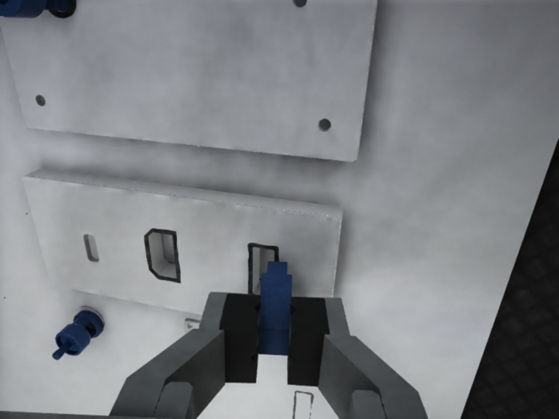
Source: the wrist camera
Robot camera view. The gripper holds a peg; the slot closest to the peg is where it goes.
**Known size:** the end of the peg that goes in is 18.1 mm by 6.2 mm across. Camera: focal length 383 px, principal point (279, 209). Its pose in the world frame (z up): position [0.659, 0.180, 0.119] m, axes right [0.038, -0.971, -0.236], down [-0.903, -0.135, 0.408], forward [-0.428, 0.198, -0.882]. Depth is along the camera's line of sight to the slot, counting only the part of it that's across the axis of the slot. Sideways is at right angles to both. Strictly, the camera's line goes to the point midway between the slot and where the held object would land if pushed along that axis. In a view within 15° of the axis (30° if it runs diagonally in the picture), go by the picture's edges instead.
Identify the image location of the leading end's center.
(276, 284)

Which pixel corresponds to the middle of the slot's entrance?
(263, 273)

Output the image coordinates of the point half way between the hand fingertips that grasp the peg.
(274, 310)

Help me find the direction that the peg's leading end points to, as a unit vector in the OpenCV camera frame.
[0.02, -0.43, 0.90]

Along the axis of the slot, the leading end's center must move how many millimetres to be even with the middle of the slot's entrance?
2.2 mm

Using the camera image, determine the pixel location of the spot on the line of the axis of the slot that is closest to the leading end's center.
(261, 276)

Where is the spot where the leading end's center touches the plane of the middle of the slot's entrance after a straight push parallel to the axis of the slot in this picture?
(278, 280)

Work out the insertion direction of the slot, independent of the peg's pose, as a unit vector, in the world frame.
[0.00, 0.00, -1.00]

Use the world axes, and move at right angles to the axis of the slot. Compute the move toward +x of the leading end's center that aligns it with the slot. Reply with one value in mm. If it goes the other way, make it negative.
+2.0

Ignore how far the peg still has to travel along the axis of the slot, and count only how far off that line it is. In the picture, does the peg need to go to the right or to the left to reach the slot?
It needs to go to the left.

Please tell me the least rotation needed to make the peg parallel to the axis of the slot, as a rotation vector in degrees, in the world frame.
[-12, 0, 0]

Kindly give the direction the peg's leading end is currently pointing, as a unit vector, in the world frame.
[0.00, 0.21, -0.98]

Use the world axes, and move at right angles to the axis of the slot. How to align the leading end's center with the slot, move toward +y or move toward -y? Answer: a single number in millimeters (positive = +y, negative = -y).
+5.2

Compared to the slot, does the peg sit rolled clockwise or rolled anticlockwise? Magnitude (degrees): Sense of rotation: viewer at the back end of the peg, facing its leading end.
0°

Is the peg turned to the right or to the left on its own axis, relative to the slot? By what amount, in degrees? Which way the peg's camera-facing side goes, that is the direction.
0°

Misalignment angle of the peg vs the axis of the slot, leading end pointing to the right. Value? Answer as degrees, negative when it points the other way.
-12

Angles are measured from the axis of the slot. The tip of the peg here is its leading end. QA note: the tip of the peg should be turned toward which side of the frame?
Right
